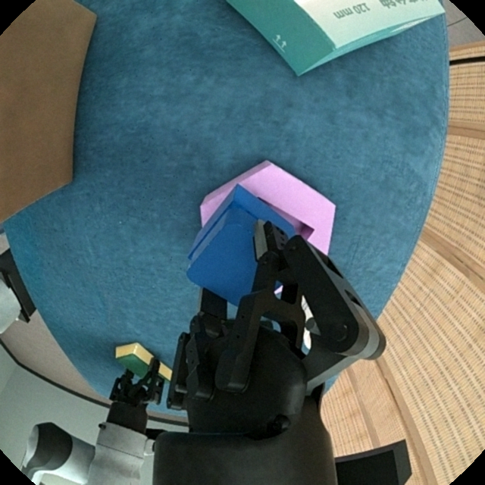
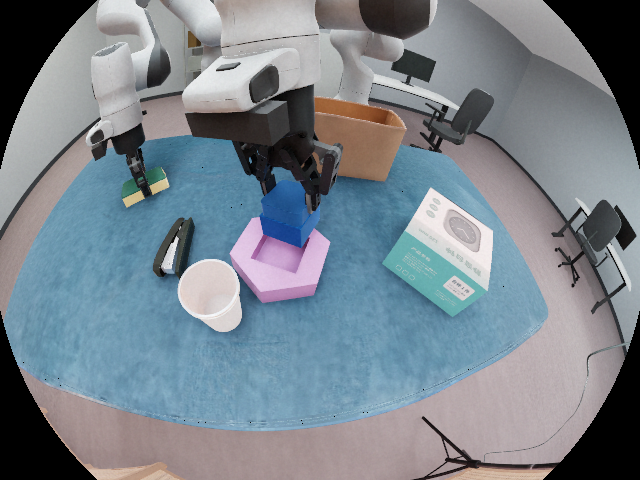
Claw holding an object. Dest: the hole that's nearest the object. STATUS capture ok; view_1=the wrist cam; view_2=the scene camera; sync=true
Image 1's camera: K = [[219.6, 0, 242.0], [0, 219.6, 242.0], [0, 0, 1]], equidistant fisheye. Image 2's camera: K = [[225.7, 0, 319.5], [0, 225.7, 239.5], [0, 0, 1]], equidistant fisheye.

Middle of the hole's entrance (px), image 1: (269, 241)
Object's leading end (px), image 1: (244, 230)
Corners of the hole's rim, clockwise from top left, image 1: (257, 196), (315, 229), (278, 278), (223, 253)
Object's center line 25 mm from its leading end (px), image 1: (243, 245)
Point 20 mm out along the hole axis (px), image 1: (271, 250)
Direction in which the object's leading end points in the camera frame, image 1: [0.06, -0.55, 0.83]
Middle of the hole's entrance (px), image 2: (281, 247)
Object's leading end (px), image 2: (291, 226)
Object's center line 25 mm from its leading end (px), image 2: (290, 214)
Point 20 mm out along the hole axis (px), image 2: (281, 239)
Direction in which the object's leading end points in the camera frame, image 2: [-0.03, 0.66, 0.75]
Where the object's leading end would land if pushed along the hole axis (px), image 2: (291, 233)
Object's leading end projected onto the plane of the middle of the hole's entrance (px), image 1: (244, 223)

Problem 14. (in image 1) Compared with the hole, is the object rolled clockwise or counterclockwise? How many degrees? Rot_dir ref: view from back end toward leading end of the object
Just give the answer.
8° clockwise

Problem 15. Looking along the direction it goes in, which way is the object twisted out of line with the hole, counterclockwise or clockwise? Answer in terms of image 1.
It's twisted 8° clockwise out of line.

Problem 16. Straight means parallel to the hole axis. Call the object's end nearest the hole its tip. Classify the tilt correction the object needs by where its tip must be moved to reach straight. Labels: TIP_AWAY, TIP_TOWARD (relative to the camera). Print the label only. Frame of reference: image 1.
TIP_AWAY

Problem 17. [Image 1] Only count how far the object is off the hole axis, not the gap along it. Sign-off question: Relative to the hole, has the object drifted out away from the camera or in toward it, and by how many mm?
In toward the camera, 24.3 mm

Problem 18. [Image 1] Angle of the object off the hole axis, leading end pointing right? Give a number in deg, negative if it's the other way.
5

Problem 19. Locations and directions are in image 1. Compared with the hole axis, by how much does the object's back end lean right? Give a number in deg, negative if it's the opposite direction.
-5

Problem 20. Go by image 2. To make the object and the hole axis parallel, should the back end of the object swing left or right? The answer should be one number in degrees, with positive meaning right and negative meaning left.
7

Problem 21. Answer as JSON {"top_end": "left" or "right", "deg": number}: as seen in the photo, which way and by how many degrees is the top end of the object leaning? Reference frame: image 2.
{"top_end": "left", "deg": 7}

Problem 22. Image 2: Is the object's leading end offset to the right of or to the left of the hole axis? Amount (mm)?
14.2 mm right

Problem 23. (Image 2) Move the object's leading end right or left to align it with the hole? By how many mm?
14.2 mm left
